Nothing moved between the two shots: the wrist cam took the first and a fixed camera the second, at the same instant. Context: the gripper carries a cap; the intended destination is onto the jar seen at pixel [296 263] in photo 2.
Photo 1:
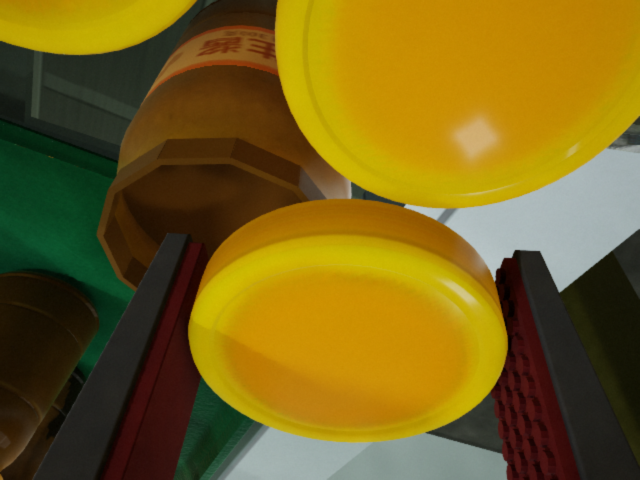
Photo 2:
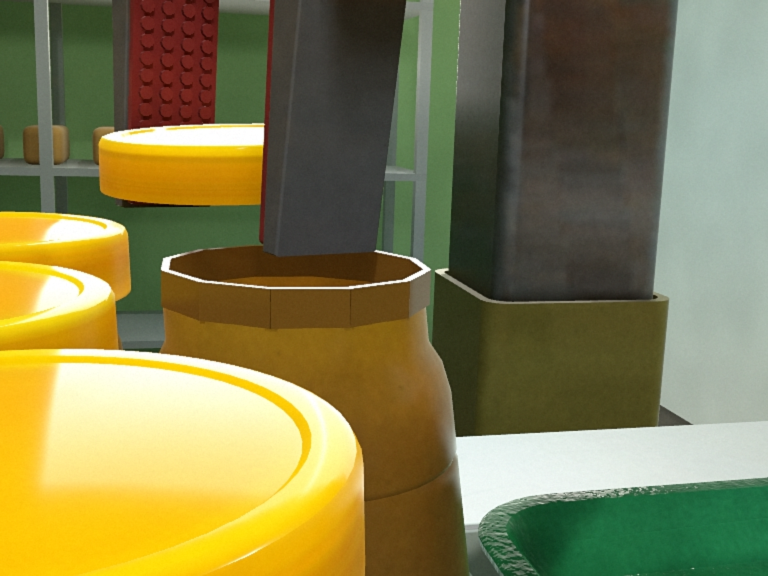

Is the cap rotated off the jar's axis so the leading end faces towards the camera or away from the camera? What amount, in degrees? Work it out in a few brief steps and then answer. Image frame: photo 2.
If it were straight, the cap would be seen about 85° from end-on
It's seen about 82° from end-on
Its tail end leans 85 - 82 = 3° towards the camera, so its leading end points away from the camera
So: 3° away
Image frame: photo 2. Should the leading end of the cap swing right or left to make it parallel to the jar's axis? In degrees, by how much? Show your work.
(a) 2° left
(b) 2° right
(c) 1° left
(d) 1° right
Leading end at (241, 184)
10 mm back along its center line: (239, 137)
If it were straight, that would be at (241, 137)
The difference has a component of 1.9 px left
At about 4.7 px/mm, that's 1.9 / 4.7 = 0.4 mm
Its tail end leans asin(0.4 / 10) = 2° that way, so its leading end points right
So: a
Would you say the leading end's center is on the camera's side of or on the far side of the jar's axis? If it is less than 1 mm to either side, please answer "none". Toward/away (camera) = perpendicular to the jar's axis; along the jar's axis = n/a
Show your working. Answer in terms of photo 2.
Photo 2: leading end at (241, 184), jar at (296, 263)
Photo 1: leading end at (345, 319), jar at (220, 257)
Let g be the gap along the axis, d the offset away from photo 2's camera, and s the offset to the right in photo 2
s ≈ -11.3 mm
In photo 2 it looks 17.1 mm out along the axis: 0.99 g + 0.16 d + 0.01 s = 17.1
In photo 1 it looks 27.2 mm across the axis (right is positive): 0.98 d - 0.22 s = 27.2
Solving: g = 13.3 mm, d = 25.2 mm
So: far side
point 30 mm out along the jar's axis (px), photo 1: (186, 379)
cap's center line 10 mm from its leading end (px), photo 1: (344, 360)
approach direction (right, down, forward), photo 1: [0.05, -0.68, 0.73]
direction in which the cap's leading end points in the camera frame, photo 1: [0.07, -0.63, 0.77]
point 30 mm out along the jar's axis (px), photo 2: (298, 107)
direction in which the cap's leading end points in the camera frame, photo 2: [0.00, 0.97, 0.24]
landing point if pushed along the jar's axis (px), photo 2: (241, 244)
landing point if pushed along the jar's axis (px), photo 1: (346, 271)
